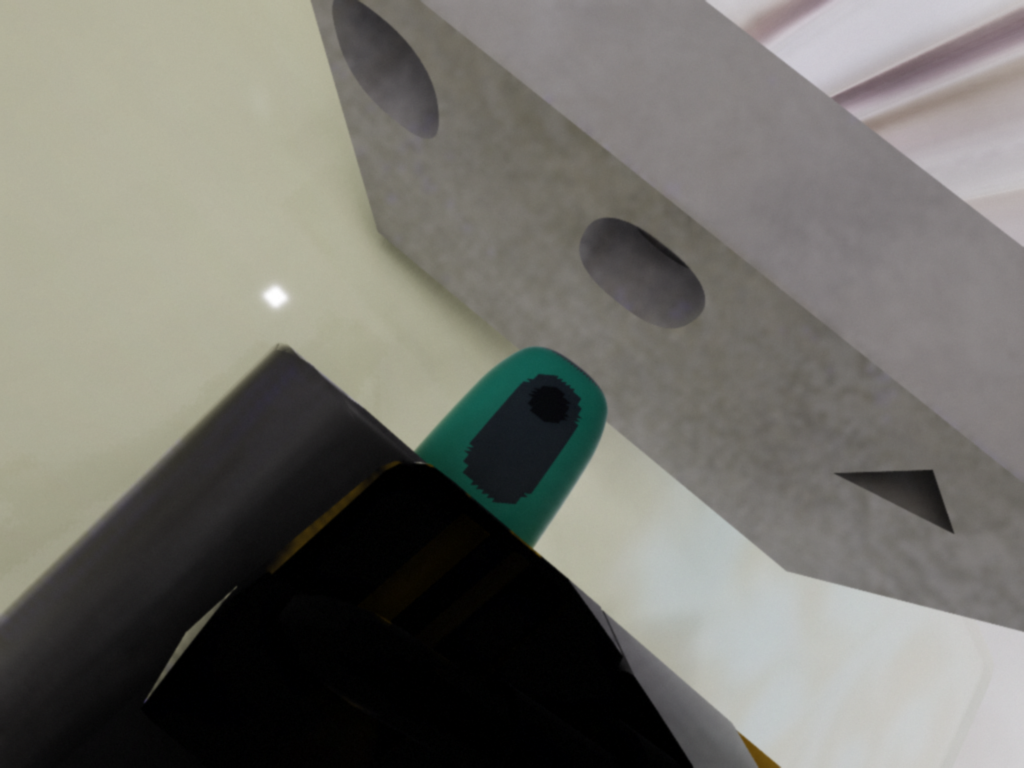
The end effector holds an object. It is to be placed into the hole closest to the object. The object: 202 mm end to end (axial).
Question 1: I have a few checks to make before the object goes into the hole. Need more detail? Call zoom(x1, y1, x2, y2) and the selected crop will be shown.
zoom(310, 90, 770, 550)
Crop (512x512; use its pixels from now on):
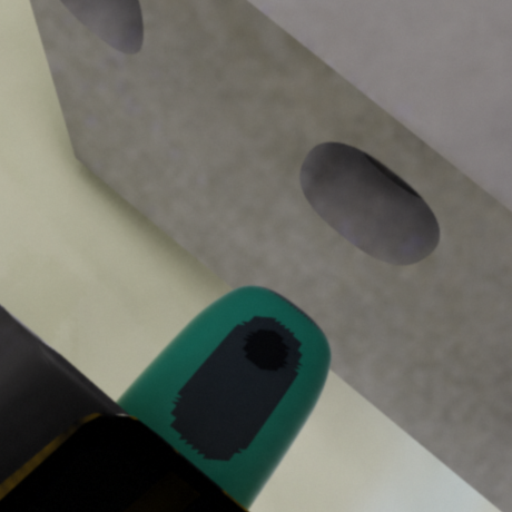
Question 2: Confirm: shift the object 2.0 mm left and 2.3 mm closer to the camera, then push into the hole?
Yes. It's already straight, so go ahead.
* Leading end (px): (292, 312)
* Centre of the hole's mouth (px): (364, 208)
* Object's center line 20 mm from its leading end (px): (229, 392)
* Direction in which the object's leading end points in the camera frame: [0.61, -0.74, 0.27]
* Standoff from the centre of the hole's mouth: 26.2 mm
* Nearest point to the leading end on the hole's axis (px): (286, 302)
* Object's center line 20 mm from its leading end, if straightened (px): (227, 391)
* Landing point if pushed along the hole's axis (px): (368, 219)
